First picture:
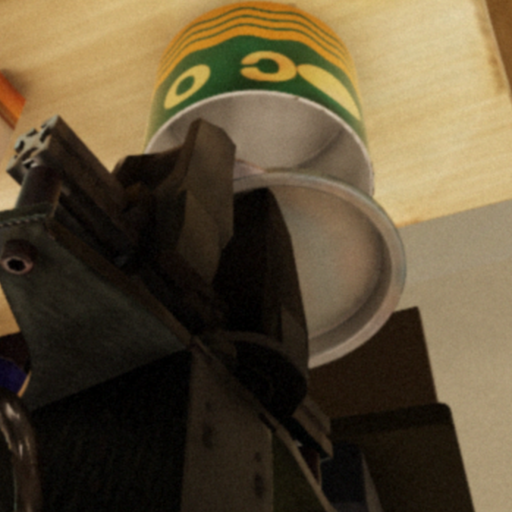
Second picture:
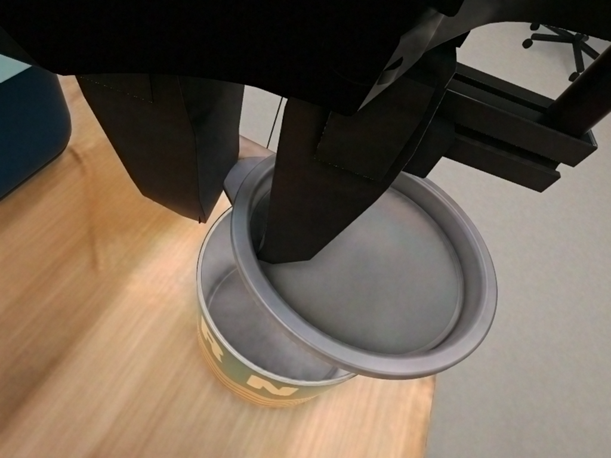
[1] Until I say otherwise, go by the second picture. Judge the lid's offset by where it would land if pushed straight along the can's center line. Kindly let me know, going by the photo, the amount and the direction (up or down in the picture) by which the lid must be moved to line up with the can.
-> Up, 2.7 mm
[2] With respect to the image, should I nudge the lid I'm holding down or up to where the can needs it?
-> up
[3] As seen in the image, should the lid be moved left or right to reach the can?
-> Left
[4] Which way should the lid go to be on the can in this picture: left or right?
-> left
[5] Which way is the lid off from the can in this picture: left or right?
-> right
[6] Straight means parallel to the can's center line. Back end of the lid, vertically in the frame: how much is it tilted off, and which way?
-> 6°, up
